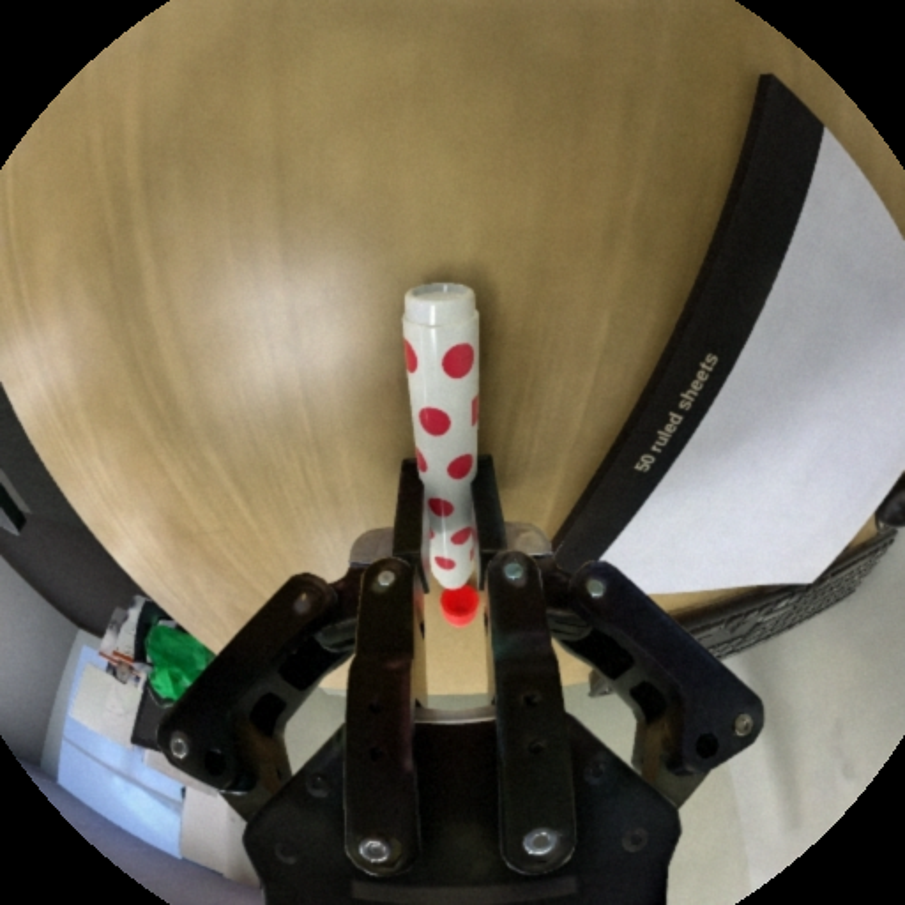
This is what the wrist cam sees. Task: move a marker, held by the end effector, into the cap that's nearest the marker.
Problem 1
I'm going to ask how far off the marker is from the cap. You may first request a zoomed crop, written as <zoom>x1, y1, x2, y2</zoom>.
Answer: <zoom>360, 470, 540, 650</zoom>
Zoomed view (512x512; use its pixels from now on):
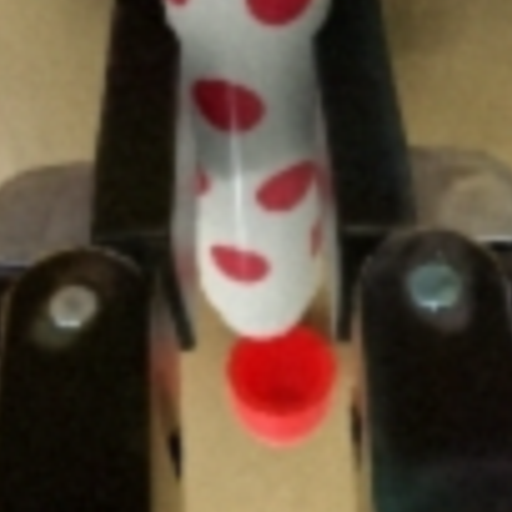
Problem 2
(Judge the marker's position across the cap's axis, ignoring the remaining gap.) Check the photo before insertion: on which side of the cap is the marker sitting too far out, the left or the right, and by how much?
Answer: The left, 2.5 mm
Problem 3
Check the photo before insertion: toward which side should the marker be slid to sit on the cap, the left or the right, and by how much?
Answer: The right, 2.5 mm
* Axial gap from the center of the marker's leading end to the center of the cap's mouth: 11.4 mm
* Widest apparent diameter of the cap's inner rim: 83 px
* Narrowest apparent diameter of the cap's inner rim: 71 px
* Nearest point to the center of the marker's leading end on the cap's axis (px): (280, 334)
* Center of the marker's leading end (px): (263, 325)
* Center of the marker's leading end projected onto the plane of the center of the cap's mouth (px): (265, 359)
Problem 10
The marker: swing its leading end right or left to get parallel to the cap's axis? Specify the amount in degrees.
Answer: 0.2° right
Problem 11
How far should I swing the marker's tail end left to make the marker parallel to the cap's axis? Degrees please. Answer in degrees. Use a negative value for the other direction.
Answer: 0.2
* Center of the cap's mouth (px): (281, 368)
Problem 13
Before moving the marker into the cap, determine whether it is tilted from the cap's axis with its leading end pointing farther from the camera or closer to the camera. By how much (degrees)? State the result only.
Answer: 0.4° farther
